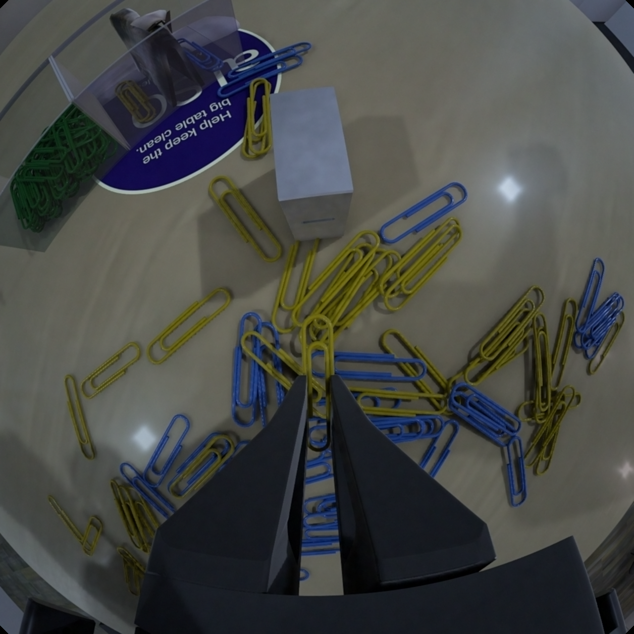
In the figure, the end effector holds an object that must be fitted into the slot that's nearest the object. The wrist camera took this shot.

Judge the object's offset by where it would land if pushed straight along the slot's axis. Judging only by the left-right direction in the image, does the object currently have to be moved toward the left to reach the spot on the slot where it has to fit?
No
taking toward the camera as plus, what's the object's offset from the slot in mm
-4 mm
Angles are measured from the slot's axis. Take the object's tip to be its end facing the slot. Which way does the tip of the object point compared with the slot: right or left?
Right
